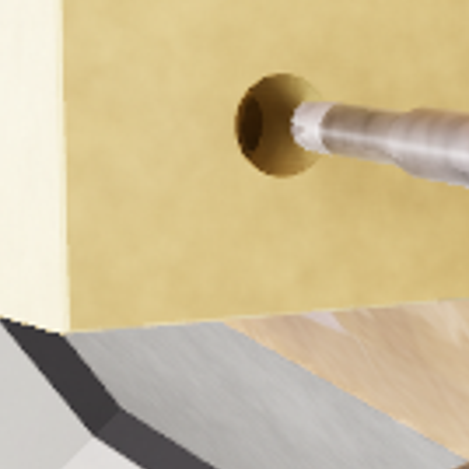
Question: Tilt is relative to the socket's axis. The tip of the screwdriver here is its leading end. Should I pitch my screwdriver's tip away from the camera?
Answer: No.

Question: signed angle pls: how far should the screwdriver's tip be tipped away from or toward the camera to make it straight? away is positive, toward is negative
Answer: -2.5°

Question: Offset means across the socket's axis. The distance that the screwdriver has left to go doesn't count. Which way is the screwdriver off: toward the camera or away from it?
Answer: Toward the camera, 2.7 mm.

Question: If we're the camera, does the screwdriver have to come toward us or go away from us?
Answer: away from us

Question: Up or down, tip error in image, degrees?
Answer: Up 3.0°

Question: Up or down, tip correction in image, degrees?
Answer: Down 3.0°

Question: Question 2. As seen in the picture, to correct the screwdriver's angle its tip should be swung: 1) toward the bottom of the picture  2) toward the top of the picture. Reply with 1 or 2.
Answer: 1
